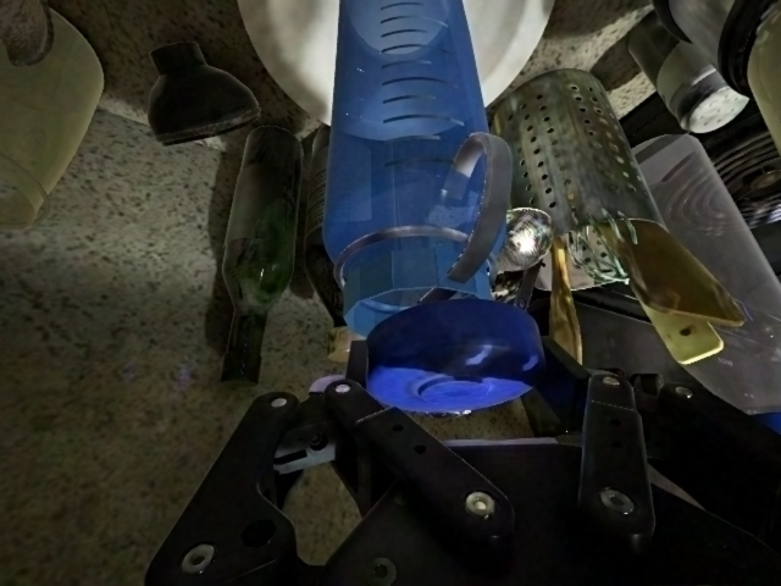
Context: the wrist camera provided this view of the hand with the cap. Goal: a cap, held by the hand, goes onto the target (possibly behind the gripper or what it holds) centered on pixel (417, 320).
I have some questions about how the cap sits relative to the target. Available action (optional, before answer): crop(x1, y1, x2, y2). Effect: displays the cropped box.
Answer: crop(260, 160, 650, 550)
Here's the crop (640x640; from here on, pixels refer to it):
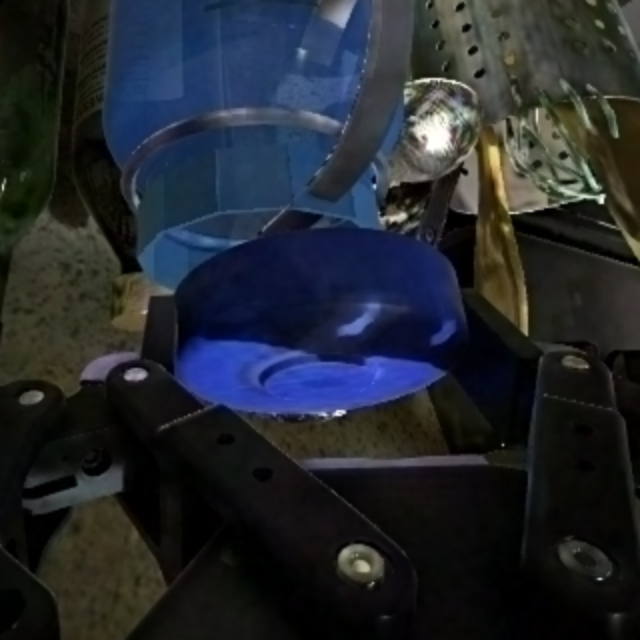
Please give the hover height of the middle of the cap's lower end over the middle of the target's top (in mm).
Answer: 11.6
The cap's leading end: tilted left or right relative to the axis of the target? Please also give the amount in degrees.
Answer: 1 degree left
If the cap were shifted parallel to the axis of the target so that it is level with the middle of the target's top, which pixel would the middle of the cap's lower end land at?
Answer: (307, 258)
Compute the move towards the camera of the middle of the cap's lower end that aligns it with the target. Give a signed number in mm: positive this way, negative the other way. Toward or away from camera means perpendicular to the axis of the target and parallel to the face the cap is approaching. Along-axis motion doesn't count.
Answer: -0.3
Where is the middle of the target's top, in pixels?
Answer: (258, 262)
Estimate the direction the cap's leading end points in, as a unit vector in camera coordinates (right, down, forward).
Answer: [-0.03, -0.82, 0.57]
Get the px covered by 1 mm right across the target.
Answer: 3.6
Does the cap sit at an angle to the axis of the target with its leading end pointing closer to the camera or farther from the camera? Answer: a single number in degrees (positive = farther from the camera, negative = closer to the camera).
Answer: +9
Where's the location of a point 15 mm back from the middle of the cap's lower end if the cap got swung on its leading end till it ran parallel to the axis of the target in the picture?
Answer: (318, 354)
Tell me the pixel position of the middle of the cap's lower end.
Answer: (311, 298)
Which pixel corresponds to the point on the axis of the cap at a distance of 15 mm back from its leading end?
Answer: (318, 352)
